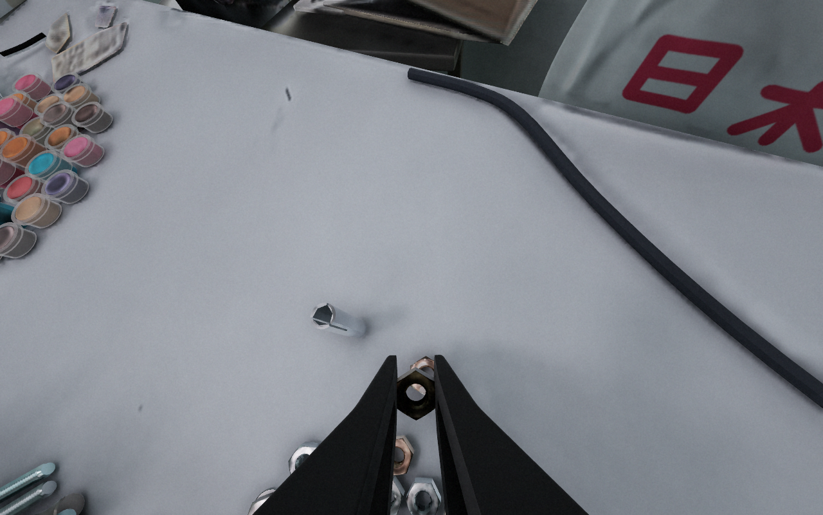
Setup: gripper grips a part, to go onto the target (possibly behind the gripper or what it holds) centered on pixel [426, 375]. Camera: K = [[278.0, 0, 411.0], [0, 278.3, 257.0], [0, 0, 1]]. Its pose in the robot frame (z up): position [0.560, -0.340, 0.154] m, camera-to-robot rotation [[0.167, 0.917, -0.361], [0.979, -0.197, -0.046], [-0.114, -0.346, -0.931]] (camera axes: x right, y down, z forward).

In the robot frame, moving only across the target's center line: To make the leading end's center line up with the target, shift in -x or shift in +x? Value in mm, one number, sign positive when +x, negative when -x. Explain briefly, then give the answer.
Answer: Move right ≈ 2.3 mm, along [0.17, 0.99, 0.00]
Move down in the image ≈ -3.6 mm, along [0.99, -0.17, 0.00]
x: 2.3 × 0.17 + -3.6 × 0.99 = -3.2 mm
So: -3.2

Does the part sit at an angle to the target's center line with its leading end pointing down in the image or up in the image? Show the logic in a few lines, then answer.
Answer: Leading end at (415, 389)
10 mm back along its center line: (416, 398)
If it were straight, that would be at (413, 392)
The difference has a component of 5.9 px down in the image
At about 3.15 px/mm, that's 5.9 / 3.15 = 1.9 mm
Its tail end leans asin(1.9 / 10) = 11° that way, so its leading end points up in the image
So: Up

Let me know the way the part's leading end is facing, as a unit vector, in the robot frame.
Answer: [-0.20, -0.07, -0.98]

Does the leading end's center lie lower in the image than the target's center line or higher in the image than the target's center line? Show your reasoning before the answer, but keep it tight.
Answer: Leading end at (415, 389), target at (426, 375)
Gap along the axis ≈ 28.1 mm
Pushed straight on, it lands at (421, 384)
Its miss has a component of 8.2 px down in the image
Scale that way ≈ 2.26 px/mm
Offset = 8.2 / 2.26 = 3.6 mm
So: Lower

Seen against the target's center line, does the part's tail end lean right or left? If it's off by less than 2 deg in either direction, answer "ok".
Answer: Right

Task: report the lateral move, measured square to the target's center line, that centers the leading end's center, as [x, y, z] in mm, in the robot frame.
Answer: [-3.2, 2.9, 0.0]

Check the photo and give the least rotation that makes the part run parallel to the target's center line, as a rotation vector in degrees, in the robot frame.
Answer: [4, -12, 0]
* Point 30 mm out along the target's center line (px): (421, 379)
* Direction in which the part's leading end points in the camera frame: [0.01, 0.17, 0.99]
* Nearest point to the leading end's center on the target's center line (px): (421, 379)
